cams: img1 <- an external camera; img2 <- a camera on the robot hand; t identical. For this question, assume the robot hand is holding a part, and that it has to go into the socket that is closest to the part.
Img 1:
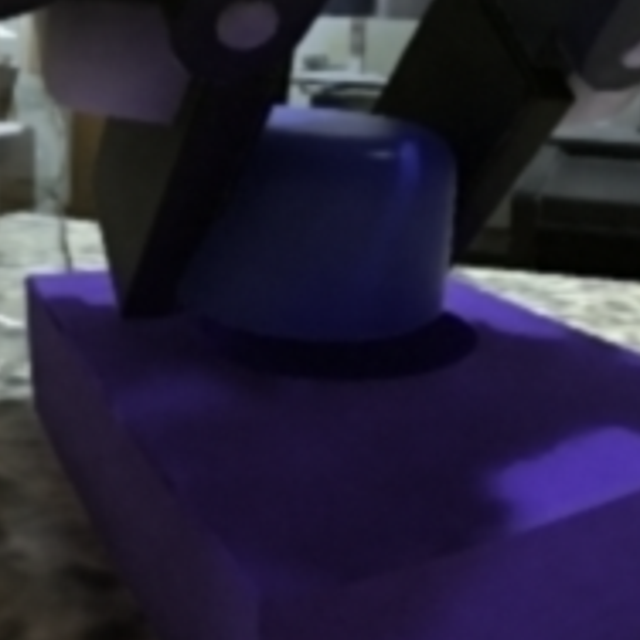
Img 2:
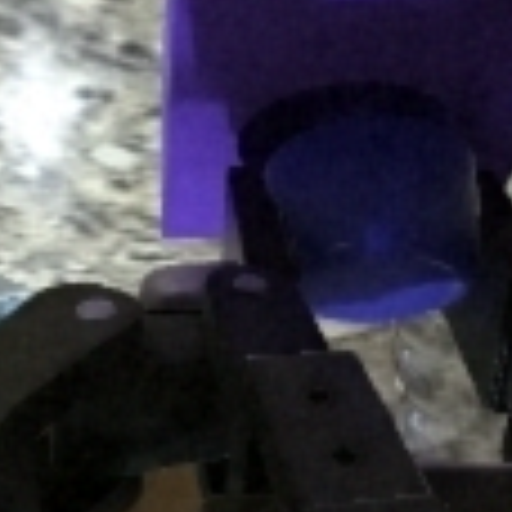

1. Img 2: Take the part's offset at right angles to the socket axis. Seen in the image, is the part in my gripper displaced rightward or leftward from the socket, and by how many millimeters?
Rightward, 3.0 mm
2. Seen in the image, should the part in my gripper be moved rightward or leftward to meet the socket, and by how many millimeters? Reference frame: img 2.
Leftward, 3.0 mm
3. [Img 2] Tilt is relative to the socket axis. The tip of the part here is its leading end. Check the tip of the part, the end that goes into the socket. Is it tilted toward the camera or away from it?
Away from it
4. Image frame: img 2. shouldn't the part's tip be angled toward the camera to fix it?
yes
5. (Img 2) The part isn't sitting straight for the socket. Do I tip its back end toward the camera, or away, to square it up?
Away
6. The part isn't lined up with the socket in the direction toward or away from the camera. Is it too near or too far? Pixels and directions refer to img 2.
Too far
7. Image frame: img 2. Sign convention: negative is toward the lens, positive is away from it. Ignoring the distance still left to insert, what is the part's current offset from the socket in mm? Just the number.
1.8
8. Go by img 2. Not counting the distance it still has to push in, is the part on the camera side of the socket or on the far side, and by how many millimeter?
On the far side, 1.8 mm.
